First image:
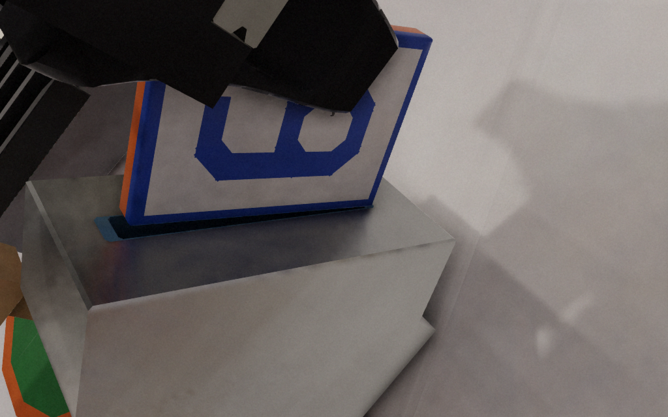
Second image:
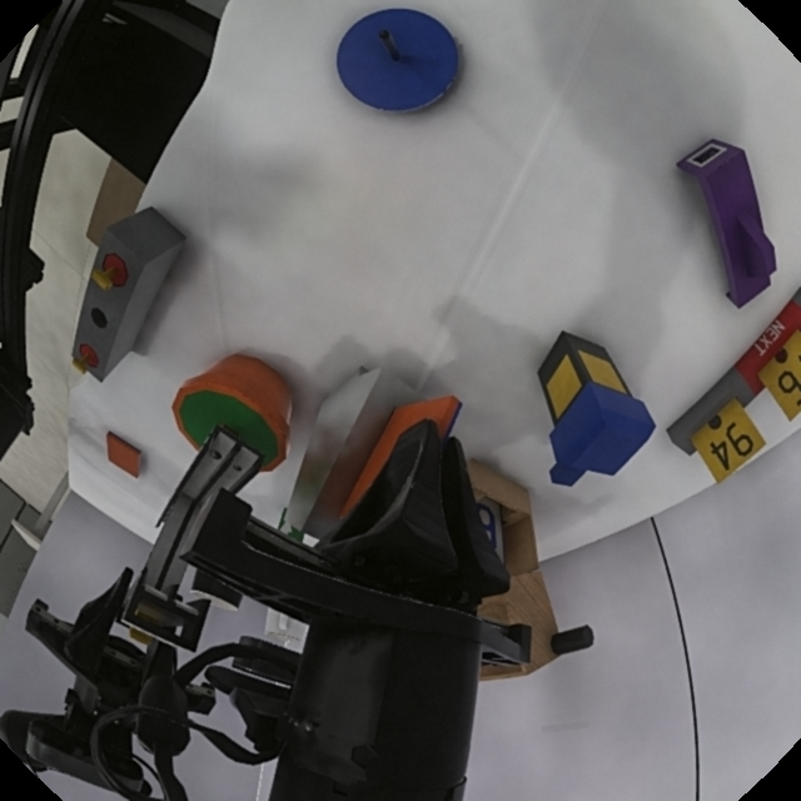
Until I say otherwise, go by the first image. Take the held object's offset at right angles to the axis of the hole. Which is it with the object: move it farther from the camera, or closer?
Move it closer to the camera, 2 mm.

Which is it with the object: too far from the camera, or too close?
Too far from the camera, 2 mm.

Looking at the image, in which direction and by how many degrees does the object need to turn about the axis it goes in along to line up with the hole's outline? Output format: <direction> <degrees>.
counterclockwise 2

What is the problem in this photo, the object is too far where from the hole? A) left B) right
B

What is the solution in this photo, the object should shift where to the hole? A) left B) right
A
